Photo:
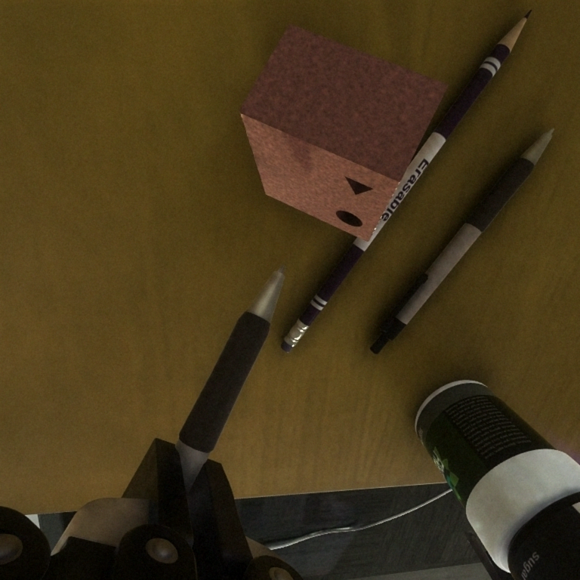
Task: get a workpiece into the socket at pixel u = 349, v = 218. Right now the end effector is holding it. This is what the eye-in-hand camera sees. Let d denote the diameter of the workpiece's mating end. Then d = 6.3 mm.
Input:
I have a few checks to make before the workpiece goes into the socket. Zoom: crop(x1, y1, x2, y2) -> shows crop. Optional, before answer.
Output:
crop(200, 90, 480, 370)
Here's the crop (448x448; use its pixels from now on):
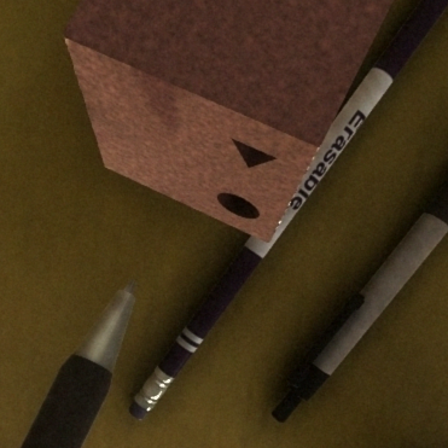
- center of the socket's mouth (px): x=238, y=206
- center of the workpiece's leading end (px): x=133, y=280
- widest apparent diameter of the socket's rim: 46 px
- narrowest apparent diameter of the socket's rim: 18 px
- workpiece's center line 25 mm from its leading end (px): x=77, y=396
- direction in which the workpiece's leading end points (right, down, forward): [0.41, -0.87, 0.27]
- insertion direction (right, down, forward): [0.46, -0.88, 0.12]
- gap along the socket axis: 23 mm
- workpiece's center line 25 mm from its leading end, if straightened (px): x=73, y=394
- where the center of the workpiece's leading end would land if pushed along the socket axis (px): x=187, y=179
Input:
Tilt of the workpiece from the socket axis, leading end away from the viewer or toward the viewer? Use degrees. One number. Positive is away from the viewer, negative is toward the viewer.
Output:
+9
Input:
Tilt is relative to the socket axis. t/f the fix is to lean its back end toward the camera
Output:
false
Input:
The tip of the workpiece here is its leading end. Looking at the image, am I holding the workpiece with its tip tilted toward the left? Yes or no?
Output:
Yes
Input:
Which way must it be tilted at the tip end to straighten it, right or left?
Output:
right
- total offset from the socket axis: 12 mm
